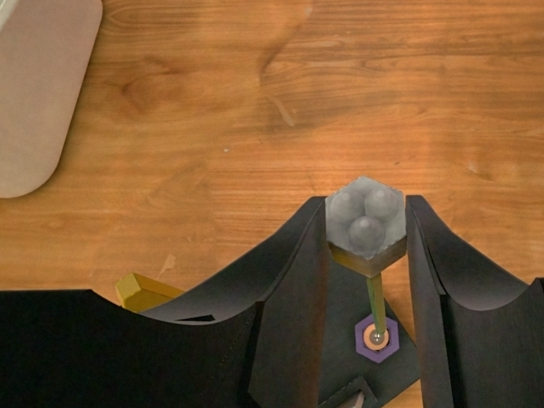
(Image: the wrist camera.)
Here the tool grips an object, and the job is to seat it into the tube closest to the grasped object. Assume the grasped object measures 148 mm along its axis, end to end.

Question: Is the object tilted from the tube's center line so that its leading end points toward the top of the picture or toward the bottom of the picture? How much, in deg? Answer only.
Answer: down, 10°

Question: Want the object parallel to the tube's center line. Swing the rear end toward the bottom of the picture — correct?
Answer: yes

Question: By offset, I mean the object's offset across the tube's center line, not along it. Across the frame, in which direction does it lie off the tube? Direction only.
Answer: right

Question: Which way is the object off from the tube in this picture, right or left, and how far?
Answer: Right, 2 mm

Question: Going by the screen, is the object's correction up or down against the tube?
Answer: The correction is down on the screen.

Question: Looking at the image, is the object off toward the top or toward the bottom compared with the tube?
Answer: It's off toward the top of the image.

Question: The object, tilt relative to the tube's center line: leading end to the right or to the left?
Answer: right

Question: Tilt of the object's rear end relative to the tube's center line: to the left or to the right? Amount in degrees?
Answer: left, 2°
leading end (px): (381, 330)
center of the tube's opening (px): (376, 336)
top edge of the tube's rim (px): (376, 325)
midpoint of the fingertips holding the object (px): (367, 190)
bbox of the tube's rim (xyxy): [365, 325, 386, 347]
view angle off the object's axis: 11°
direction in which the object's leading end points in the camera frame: [0.03, 0.49, 0.87]

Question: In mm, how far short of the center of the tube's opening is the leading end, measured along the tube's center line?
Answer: Unclear from nearly end-on: about 2 to 32 mm. A side view would help.
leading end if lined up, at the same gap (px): (375, 336)
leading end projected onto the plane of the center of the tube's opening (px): (380, 331)
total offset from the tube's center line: 4 mm
